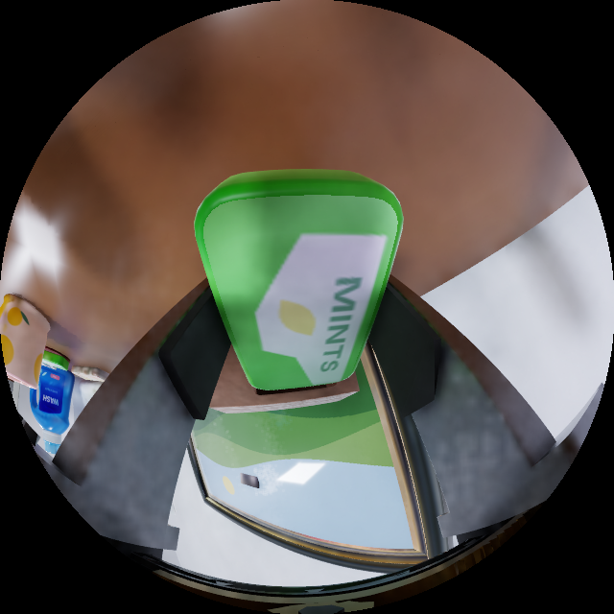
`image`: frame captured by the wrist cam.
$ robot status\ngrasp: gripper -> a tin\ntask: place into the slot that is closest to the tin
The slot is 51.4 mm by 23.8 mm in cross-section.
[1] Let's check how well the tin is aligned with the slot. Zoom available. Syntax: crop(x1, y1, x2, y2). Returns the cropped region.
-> crop(160, 50, 540, 430)
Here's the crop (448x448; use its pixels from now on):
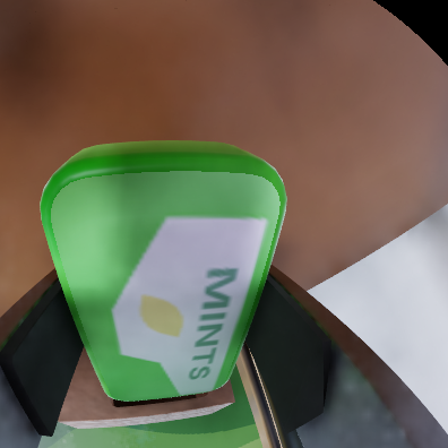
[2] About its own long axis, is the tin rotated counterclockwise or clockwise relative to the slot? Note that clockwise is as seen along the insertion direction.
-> Clockwise
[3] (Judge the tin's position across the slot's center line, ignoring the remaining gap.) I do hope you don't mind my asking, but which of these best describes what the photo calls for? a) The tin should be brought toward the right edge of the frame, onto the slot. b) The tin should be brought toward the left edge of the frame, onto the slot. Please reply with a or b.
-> b
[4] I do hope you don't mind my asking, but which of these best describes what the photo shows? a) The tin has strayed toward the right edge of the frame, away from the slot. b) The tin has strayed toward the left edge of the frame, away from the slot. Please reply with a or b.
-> a
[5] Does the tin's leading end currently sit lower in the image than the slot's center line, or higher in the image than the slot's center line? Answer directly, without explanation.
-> Lower
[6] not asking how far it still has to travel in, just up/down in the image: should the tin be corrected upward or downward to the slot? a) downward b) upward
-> b
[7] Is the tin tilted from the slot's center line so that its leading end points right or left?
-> Right
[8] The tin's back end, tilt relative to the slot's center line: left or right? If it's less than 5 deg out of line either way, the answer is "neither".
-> Left
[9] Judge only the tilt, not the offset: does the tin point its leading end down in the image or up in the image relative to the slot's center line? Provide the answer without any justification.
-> Down
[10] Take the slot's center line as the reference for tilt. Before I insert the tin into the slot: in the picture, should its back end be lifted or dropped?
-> Dropped
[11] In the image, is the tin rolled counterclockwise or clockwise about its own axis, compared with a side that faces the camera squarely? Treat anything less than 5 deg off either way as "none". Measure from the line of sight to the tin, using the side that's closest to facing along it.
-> Counterclockwise
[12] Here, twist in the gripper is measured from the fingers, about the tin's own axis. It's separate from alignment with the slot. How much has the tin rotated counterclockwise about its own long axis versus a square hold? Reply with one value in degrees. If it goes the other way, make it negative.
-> +6
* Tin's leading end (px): [165, 377]
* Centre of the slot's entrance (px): [158, 380]
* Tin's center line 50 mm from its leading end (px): [164, 288]
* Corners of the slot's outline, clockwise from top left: [107, 363], [200, 354], [209, 395], [110, 407]
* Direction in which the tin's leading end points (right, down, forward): [-0.02, 0.72, 0.70]
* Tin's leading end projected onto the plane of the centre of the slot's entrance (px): [159, 389]
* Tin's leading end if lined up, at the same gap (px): [163, 367]
